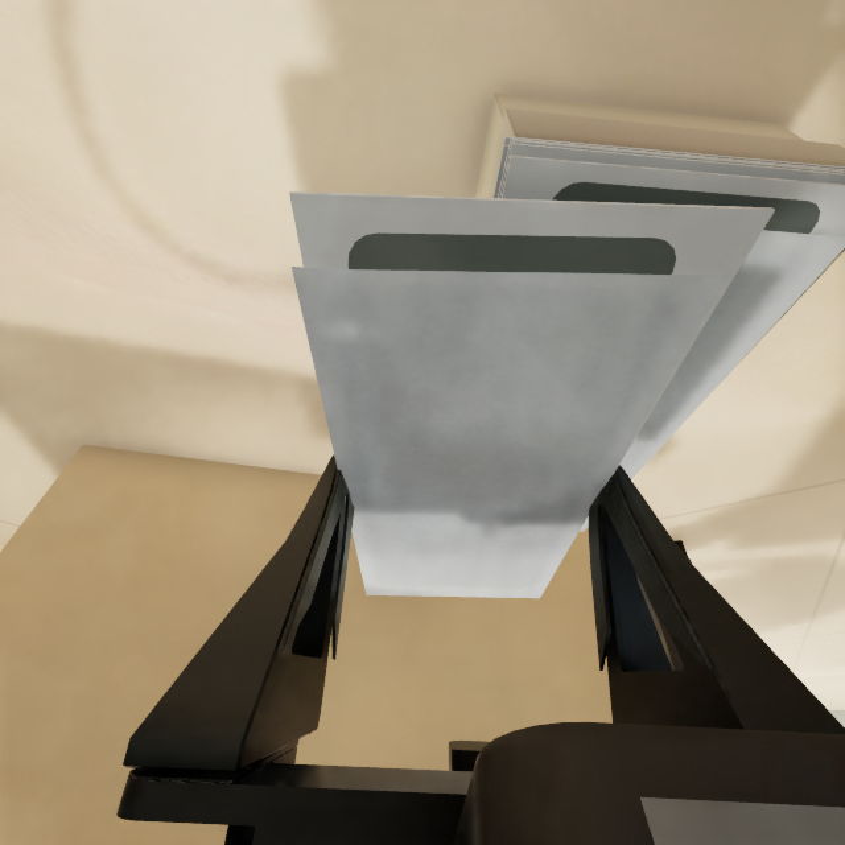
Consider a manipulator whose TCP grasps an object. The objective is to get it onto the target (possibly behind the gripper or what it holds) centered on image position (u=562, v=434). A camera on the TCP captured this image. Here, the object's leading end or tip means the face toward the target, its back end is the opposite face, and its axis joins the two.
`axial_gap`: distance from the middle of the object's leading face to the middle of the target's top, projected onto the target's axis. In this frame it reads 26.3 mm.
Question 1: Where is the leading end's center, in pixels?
(473, 489)
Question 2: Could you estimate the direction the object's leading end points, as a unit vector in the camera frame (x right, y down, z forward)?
[0.01, -0.73, 0.68]
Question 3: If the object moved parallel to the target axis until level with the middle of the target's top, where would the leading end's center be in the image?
(468, 425)
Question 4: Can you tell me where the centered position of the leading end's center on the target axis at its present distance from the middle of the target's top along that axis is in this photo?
(578, 497)
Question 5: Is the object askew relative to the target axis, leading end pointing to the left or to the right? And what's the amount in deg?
Left, 1°
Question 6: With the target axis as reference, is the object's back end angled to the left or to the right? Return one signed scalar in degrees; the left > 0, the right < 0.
-1
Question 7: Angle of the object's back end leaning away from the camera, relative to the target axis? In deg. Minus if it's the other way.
-5
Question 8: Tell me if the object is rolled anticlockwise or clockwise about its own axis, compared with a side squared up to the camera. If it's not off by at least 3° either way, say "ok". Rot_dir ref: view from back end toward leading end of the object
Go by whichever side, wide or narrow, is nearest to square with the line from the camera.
Clockwise
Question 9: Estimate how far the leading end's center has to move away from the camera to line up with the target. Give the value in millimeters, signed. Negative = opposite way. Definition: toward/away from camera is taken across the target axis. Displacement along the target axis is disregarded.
14.7
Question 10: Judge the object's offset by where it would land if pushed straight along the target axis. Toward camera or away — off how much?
14.7 mm toward the camera.
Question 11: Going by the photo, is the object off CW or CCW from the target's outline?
It's off 3° CCW.
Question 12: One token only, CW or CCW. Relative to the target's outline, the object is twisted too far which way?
CCW
